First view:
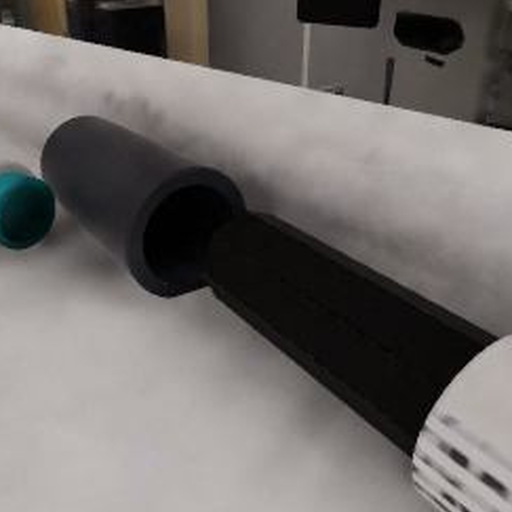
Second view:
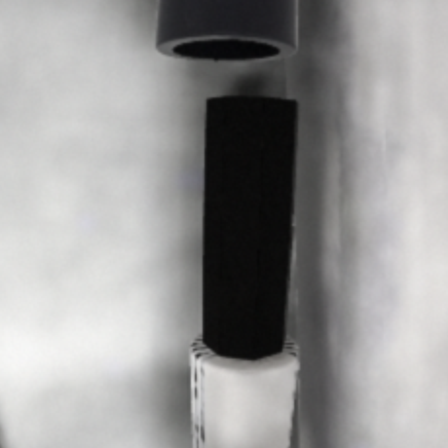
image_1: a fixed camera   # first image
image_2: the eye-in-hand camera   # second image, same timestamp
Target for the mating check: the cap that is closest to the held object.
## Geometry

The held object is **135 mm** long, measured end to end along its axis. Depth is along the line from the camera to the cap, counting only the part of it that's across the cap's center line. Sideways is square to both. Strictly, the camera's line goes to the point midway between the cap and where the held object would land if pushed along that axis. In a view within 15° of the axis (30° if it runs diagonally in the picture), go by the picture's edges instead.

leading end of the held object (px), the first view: (243, 256)
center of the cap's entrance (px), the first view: (189, 235)
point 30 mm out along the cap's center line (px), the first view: (330, 334)
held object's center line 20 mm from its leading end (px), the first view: (341, 322)
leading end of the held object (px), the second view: (253, 100)
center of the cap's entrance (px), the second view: (226, 48)
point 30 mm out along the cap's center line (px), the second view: (223, 254)
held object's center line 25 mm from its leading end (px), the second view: (247, 266)
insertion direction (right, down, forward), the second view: [0.02, -0.97, -0.24]
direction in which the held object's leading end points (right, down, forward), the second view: [0.03, -0.97, -0.23]
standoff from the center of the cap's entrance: 7.4 mm
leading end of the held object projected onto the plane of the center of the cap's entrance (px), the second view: (254, 51)
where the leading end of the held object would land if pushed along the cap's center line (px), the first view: (215, 237)
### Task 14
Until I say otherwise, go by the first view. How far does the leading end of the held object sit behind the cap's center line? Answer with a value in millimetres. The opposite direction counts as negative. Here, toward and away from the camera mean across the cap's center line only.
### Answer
4.2
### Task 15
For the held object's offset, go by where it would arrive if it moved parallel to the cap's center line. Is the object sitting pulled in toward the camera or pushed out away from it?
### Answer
Pushed out away from the camera, 4.2 mm.
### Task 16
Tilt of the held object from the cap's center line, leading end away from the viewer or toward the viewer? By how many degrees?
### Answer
away, 1°
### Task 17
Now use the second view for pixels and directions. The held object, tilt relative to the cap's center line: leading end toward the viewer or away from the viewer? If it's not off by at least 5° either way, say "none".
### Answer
none
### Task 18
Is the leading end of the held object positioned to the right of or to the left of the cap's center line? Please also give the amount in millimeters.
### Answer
right, 4.0 mm
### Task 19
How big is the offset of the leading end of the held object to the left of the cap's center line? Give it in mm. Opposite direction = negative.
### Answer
-4.0
